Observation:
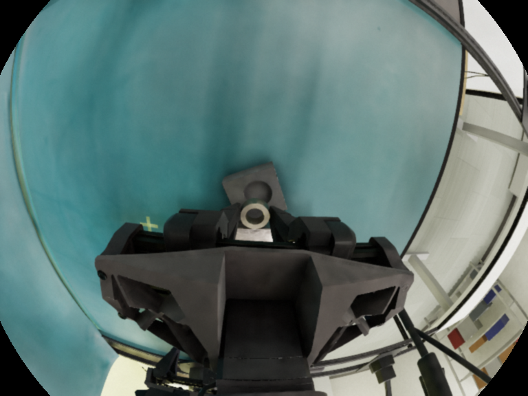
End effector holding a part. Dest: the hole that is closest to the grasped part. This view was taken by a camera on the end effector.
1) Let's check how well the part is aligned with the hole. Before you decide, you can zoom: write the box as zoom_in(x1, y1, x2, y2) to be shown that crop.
zoom_in(190, 150, 290, 250)
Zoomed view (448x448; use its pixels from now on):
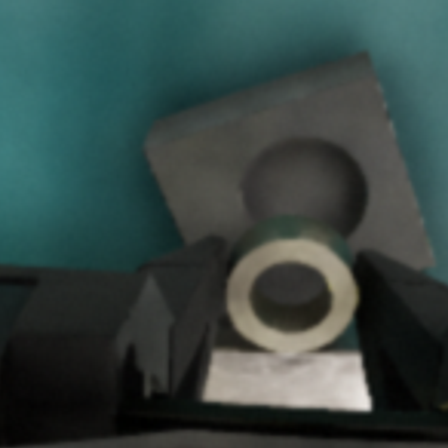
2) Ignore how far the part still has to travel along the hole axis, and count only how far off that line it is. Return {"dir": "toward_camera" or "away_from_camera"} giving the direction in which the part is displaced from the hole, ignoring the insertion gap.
{"dir": "away_from_camera"}
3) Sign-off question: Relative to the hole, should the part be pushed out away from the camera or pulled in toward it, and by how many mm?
In toward the camera, 5.8 mm
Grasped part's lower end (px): (291, 271)
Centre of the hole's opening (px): (303, 197)
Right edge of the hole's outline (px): (367, 196)
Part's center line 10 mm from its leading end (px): (291, 297)
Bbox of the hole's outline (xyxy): [239, 137, 367, 254]
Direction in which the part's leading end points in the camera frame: [-0.04, -0.42, 0.90]
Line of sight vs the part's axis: 29°
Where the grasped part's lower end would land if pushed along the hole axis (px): (290, 221)
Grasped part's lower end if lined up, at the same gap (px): (305, 244)
